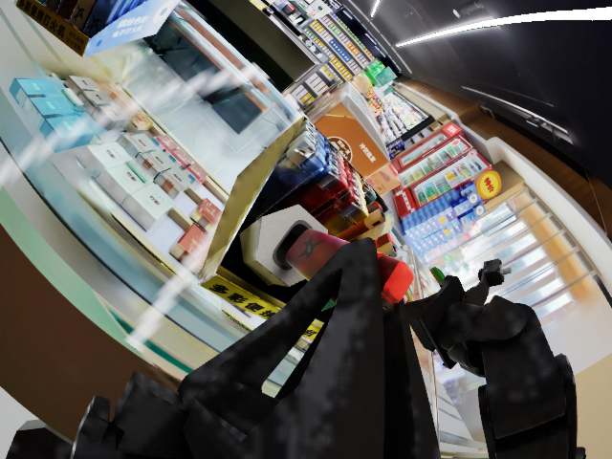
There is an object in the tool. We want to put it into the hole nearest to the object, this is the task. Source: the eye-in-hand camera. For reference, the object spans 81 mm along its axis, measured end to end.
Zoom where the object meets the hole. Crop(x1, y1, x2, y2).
crop(260, 180, 360, 280)
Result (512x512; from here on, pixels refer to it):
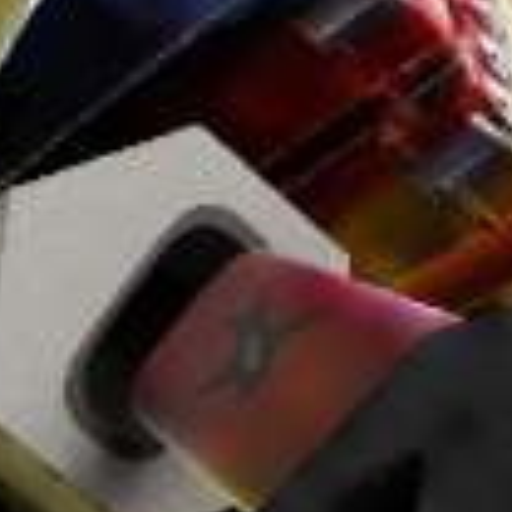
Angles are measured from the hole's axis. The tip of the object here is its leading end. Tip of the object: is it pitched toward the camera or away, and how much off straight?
Away, 6°
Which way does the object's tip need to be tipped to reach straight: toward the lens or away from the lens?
Toward the lens, by 6°.
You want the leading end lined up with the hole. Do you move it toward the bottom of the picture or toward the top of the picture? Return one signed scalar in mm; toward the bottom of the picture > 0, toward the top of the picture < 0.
-2
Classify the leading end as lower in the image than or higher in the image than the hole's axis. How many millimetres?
2 mm lower
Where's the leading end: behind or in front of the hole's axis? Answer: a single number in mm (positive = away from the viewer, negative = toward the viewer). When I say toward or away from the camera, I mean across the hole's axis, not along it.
1
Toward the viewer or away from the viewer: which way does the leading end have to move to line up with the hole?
Toward
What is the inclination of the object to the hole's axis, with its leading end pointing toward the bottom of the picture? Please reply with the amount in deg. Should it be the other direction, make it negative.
-15
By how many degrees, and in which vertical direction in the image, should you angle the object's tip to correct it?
15° down
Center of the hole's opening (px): (175, 330)
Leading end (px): (211, 340)
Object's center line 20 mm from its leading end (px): (280, 381)
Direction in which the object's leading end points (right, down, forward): [-0.35, -0.14, 0.93]
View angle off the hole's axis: 21°
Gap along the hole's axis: 6 mm
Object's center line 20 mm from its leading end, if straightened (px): (291, 325)
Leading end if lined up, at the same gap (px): (194, 326)
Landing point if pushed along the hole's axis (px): (191, 344)
